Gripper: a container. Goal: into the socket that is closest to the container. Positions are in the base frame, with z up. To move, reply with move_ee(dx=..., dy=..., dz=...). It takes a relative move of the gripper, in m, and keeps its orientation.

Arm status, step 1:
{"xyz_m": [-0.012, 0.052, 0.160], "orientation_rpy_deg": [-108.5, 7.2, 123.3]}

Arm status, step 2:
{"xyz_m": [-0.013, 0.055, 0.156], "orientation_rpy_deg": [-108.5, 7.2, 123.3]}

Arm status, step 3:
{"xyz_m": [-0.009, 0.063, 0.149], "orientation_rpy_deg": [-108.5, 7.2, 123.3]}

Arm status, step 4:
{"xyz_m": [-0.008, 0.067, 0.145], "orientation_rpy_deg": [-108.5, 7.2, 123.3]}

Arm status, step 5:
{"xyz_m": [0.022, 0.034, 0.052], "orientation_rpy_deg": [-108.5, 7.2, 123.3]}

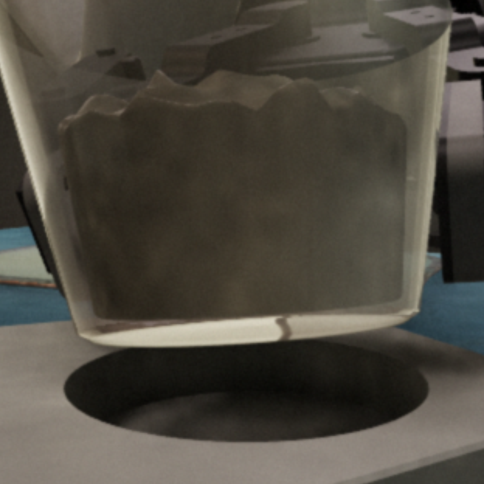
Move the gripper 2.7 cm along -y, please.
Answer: move_ee(dx=0.000, dy=-0.027, dz=0.000)
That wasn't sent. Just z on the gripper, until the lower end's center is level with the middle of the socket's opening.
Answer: move_ee(dx=0.000, dy=0.000, dz=-0.007)
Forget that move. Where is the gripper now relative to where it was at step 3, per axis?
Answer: [0.031, -0.029, -0.097]
